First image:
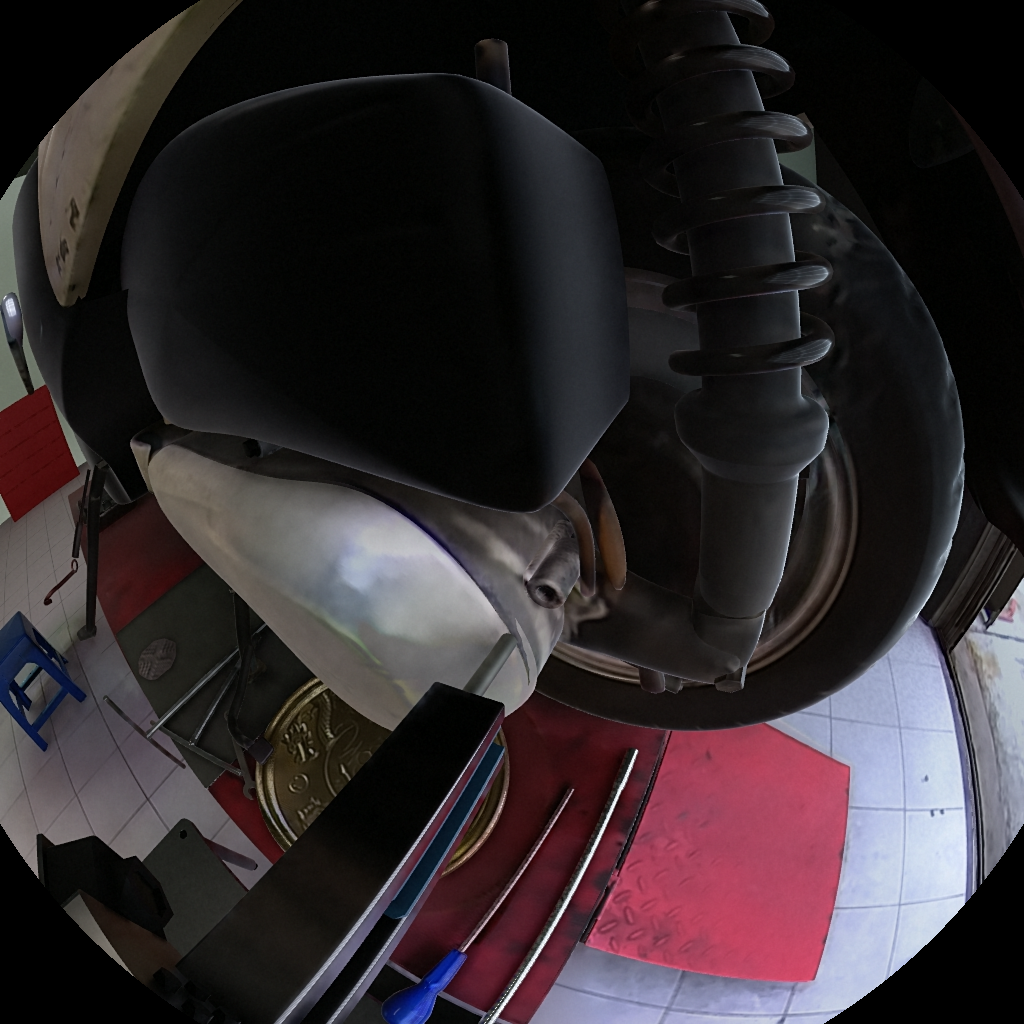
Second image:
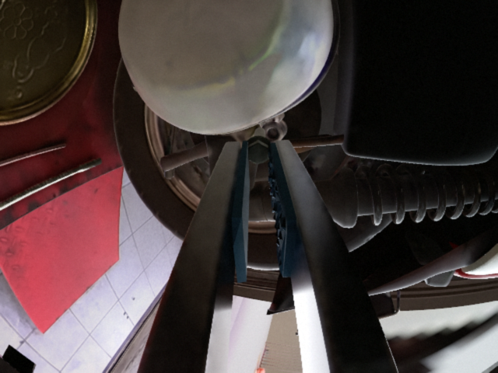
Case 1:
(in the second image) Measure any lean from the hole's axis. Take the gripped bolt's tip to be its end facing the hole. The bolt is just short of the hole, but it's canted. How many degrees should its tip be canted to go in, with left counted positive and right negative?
-10.7°

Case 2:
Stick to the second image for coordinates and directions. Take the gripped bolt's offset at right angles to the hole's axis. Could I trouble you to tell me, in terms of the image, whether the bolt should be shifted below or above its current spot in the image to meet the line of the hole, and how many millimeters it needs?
Below, 3 mm

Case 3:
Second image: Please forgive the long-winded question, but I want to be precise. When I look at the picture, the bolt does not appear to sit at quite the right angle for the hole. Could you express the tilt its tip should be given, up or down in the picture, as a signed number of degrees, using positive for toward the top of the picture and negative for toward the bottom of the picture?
-4.1°

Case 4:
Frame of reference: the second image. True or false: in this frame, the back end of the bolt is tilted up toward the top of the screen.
False

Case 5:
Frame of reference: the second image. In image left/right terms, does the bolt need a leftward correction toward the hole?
No

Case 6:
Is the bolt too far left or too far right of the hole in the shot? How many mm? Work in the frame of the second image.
Left, 3 mm

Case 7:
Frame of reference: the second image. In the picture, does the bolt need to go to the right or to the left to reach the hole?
It needs to go to the right.
